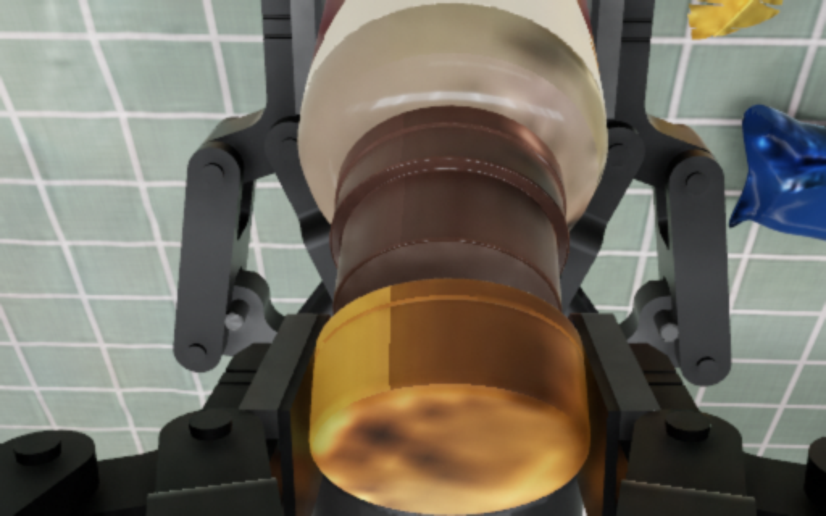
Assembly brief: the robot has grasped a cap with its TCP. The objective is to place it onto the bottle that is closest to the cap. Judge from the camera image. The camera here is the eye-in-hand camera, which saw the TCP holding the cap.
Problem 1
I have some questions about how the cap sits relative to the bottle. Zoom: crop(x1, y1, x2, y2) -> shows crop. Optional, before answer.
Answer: crop(220, 136, 600, 516)
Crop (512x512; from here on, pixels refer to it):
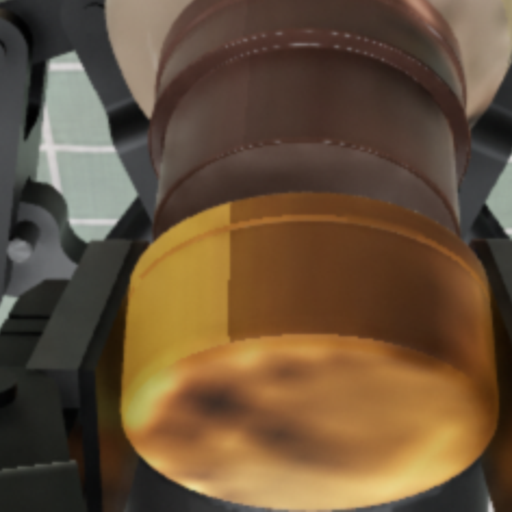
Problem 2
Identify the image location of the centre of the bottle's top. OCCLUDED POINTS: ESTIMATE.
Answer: (305, 249)
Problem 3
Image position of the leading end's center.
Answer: (308, 301)
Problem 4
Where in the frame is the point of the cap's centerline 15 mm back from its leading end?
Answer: (309, 423)
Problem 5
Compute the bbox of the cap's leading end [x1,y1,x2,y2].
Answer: [128, 190, 488, 390]
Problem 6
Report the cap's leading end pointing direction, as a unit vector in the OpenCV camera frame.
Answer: [0.02, -0.77, 0.63]
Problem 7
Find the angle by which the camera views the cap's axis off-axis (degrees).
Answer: 57 degrees
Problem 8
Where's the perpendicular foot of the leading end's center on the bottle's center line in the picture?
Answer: (304, 282)
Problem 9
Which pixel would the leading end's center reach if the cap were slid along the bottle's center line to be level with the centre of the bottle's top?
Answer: (308, 268)
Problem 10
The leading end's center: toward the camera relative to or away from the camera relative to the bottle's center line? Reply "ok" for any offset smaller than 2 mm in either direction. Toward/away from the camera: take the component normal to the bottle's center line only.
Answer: away
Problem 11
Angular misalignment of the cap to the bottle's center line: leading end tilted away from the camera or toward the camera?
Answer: toward
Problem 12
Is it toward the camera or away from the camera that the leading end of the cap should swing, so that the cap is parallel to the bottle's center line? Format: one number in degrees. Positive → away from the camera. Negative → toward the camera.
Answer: +5
